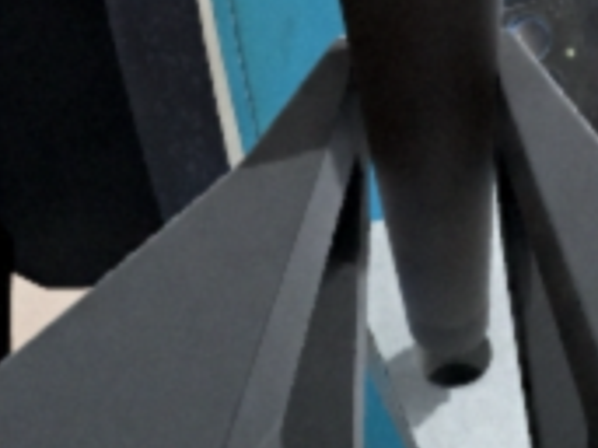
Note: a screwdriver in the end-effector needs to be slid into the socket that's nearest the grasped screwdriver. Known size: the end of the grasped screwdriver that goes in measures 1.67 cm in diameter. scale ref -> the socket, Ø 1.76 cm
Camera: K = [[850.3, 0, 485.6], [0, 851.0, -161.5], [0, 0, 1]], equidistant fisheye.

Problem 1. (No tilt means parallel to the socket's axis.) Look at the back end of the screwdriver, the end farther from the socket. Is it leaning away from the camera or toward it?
Toward it
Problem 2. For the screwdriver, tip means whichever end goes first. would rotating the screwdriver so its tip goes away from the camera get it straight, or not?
no
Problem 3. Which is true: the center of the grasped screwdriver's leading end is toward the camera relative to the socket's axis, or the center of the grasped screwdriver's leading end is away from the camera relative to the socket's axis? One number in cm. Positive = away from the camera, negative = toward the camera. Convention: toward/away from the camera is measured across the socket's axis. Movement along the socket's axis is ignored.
-0.04
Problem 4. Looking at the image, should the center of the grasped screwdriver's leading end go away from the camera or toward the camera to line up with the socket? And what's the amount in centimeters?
away, 0.04 cm
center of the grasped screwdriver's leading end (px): (448, 321)
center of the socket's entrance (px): (452, 352)
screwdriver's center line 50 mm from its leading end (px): (438, 215)
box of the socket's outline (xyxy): [412, 318, 492, 388]
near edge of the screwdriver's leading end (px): (452, 358)
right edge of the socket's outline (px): (491, 348)
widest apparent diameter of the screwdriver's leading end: 82 px
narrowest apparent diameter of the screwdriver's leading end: 73 px
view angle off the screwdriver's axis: 19.8°
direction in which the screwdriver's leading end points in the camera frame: [-0.01, 0.79, 0.61]
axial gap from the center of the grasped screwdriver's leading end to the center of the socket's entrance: 1.91 cm
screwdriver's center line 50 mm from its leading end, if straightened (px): (434, 195)
